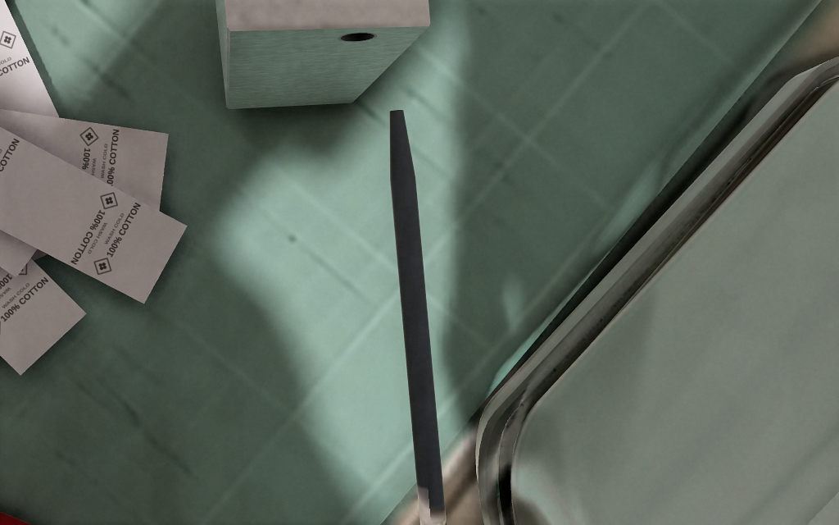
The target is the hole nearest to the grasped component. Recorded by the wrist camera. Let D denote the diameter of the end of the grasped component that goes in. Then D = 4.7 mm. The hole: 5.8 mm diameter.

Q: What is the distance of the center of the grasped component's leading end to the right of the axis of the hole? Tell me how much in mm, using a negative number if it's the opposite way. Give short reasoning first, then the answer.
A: Leading end at (396, 110), hole at (357, 37)
Gap along the axis ≈ 12.6 mm
Pushed straight in, it lands at (390, 39)
Its miss has a component of 32.3 px right
Scale that way ≈ 5.73 px/mm
Offset = 32.3 / 5.73 = 5.6 mm
=> 5.6

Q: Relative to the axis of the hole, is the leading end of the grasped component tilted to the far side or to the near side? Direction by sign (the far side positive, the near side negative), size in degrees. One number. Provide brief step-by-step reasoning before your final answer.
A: If it were straight, the grasped component would be seen about 82° from end-on
It's seen about 83° from end-on
Its back end leans 83 - 82 = 1° to the far side, so its leading end points to the near side
=> -1

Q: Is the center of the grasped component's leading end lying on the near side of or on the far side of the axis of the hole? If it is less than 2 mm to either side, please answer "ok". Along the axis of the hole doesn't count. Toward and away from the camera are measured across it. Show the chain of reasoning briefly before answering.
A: Leading end at (396, 110), hole at (357, 37)
Gap along the axis ≈ 12.6 mm
Pushed straight in, it lands at (390, 39)
Its miss has a component of 4.4 px to the far side
Scale that way ≈ 1.36 px/mm
Offset = 4.4 / 1.36 = 3.2 mm
=> far side

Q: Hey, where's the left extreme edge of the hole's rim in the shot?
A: (340, 38)

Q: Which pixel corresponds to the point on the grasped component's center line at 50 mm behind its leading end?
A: (421, 386)

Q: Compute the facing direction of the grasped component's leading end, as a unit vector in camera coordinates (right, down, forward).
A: [-0.09, -0.99, -0.07]

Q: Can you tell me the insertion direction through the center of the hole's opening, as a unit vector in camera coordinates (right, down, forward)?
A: [-0.09, -0.99, -0.07]

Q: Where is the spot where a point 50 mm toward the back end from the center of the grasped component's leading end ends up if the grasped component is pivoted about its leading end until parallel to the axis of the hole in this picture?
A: (421, 386)

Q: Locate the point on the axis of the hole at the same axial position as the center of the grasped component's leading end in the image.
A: (364, 111)
